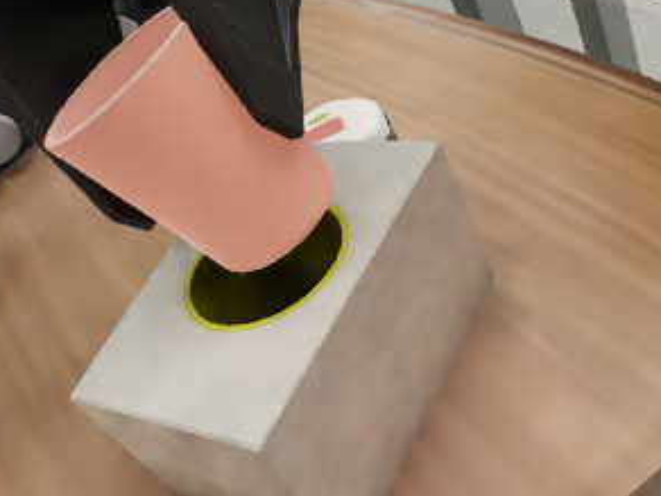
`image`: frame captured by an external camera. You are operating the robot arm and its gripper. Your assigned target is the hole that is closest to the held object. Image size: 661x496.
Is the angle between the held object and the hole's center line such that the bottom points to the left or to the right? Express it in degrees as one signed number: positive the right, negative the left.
+10
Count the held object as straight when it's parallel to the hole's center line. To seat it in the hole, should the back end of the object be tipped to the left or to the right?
right
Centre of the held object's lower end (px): (281, 221)
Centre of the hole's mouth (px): (263, 259)
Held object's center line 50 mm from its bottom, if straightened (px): (163, 51)
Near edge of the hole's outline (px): (292, 305)
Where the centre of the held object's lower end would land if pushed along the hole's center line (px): (294, 240)
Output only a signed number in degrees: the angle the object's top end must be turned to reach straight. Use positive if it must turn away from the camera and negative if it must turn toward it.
-9
